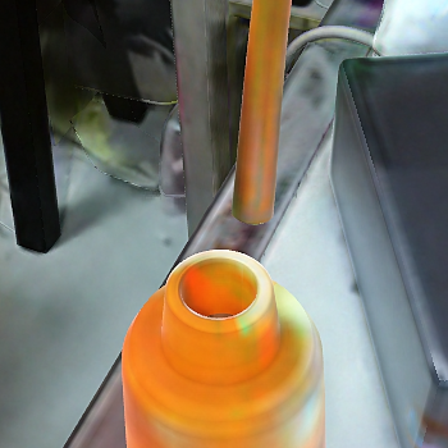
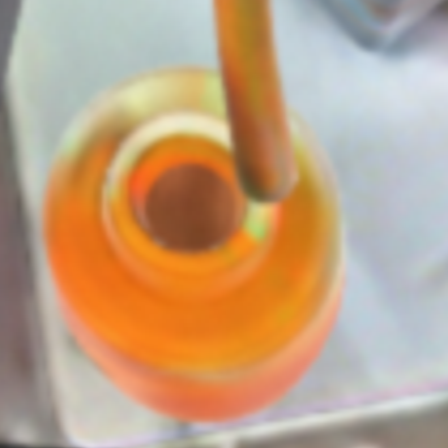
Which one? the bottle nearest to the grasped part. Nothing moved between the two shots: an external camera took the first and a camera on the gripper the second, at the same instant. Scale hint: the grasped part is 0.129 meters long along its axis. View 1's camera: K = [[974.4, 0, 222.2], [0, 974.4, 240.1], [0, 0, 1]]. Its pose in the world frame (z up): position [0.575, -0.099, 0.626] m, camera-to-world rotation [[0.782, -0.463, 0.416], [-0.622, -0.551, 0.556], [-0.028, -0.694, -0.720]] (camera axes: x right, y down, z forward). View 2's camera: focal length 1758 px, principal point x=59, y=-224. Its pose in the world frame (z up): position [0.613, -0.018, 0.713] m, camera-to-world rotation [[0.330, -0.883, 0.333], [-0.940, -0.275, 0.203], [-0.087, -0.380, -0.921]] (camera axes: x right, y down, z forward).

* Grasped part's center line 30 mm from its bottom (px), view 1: x=280, y=45
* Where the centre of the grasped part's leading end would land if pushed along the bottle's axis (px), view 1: x=252, y=317
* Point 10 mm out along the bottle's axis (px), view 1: x=217, y=250
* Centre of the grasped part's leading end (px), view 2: x=265, y=179
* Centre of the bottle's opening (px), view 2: x=188, y=191

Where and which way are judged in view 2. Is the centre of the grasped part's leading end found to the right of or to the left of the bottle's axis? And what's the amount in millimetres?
Right, 9 mm
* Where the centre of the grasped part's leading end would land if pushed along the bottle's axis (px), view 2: x=261, y=214
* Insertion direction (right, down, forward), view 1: [0.03, 0.69, 0.72]
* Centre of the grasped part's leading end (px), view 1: x=251, y=217
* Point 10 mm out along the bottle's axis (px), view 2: x=187, y=177

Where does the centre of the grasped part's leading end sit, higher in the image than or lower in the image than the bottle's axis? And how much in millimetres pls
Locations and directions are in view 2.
Lower, 3 mm

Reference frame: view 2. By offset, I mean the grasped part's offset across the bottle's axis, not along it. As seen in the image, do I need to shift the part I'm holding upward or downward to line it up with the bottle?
upward
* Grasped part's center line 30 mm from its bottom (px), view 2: x=273, y=44
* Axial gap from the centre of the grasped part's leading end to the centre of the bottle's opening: 25 mm
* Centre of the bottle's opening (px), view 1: x=219, y=287

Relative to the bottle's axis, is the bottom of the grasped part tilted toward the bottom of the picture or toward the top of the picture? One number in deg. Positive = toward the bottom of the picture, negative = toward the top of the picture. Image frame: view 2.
+16
